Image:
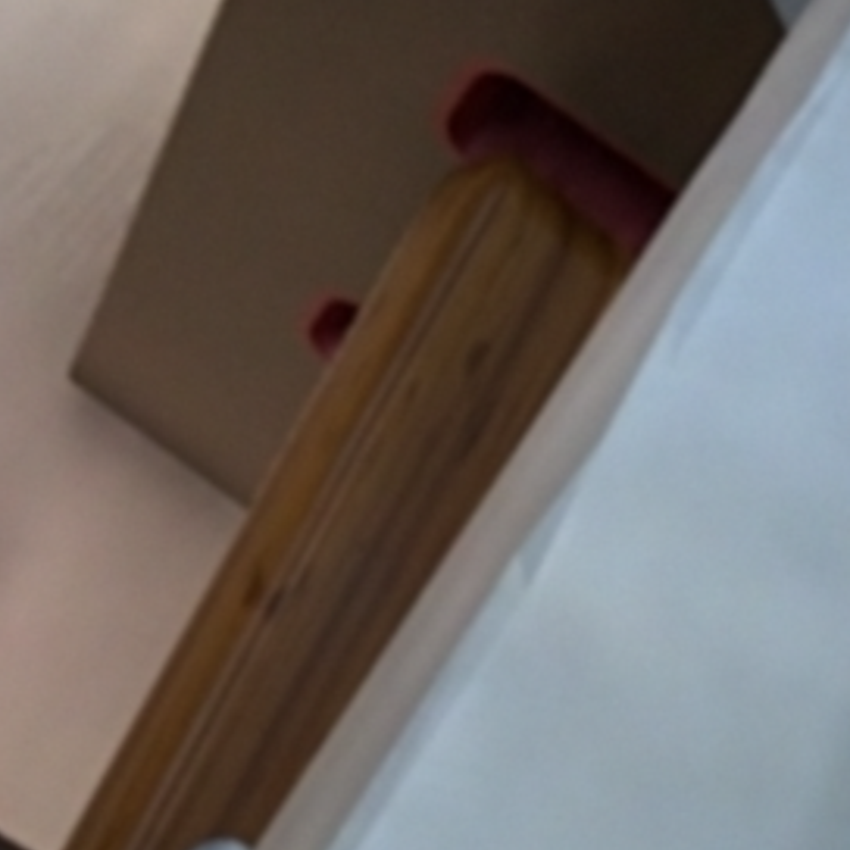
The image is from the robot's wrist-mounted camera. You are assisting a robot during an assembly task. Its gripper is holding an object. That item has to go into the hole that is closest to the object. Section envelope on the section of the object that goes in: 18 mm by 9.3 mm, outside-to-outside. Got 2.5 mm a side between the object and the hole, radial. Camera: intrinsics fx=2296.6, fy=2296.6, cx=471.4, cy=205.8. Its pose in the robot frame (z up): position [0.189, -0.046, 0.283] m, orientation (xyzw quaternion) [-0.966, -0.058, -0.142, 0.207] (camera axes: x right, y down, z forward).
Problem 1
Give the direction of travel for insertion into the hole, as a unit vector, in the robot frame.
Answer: [0.49, 0.87, 0.00]

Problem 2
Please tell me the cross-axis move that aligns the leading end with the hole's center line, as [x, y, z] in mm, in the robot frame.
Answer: [0.2, -0.1, -0.3]
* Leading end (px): (567, 204)

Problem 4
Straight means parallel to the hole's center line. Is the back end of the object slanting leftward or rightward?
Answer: It slants rightward.
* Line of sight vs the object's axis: 67 degrees
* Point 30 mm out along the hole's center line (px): (367, 494)
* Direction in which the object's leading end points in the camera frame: [0.46, -0.80, 0.38]
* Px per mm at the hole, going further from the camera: 6.9

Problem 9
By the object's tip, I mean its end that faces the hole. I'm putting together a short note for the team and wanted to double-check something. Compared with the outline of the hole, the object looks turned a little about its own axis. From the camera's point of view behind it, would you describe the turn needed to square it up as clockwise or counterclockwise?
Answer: Counterclockwise

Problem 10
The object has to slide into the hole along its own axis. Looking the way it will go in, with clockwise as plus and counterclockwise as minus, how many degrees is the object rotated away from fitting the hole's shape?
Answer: +24°

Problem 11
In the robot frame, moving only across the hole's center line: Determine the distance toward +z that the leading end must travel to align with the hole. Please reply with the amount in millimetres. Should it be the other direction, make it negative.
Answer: 0
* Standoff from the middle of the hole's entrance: 2 mm
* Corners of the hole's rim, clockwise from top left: (487, 54), (744, 243), (671, 313), (432, 137)

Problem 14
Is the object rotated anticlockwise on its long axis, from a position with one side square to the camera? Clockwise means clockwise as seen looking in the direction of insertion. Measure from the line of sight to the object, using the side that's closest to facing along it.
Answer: No
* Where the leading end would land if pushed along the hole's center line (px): (581, 184)

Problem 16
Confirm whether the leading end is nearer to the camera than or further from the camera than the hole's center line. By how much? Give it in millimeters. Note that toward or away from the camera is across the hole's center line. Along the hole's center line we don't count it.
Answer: 0 mm
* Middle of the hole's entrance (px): (582, 188)

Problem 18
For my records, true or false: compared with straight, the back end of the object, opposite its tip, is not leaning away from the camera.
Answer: False

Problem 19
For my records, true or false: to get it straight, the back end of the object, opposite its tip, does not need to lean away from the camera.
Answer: True
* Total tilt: 9 degrees
